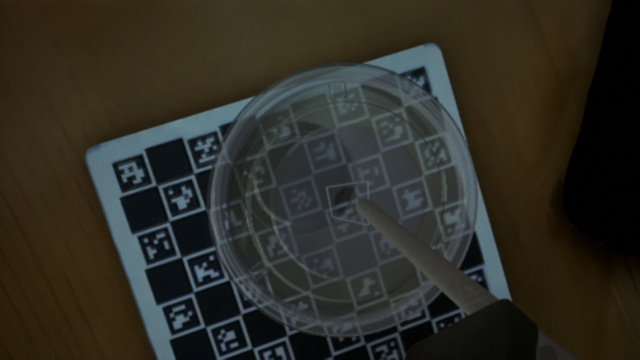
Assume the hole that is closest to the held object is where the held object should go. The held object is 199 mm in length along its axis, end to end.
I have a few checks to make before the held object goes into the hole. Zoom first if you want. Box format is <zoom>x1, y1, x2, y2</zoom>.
<zoom>310, 140, 410, 240</zoom>
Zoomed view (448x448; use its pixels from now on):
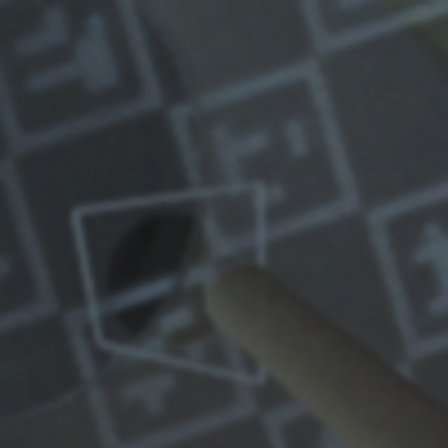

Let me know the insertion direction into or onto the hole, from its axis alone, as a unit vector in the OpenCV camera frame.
[-0.16, -0.06, 0.99]

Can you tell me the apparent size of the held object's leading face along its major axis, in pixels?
75

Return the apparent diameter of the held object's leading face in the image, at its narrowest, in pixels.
72

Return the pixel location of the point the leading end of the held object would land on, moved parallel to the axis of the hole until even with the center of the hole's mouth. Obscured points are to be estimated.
[236, 295]

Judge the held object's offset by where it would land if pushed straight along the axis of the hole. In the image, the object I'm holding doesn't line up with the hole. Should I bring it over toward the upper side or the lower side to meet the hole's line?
upper

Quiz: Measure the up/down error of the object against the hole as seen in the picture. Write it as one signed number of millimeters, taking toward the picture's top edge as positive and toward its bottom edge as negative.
-1.3 mm

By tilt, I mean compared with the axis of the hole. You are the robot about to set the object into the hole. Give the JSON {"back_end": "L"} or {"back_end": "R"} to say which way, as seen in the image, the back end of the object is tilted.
{"back_end": "L"}

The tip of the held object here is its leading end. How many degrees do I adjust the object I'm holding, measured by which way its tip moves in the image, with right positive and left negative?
-2.7°

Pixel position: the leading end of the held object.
[242, 298]

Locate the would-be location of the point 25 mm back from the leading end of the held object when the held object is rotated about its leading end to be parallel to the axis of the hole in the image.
[320, 334]

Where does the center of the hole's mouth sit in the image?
[194, 279]

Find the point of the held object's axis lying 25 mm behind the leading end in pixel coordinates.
[303, 350]

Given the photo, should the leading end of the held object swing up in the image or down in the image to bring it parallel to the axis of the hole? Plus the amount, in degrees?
2.6° down

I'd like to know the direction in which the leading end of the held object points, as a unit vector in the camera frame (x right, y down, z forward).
[-0.11, -0.11, 0.99]
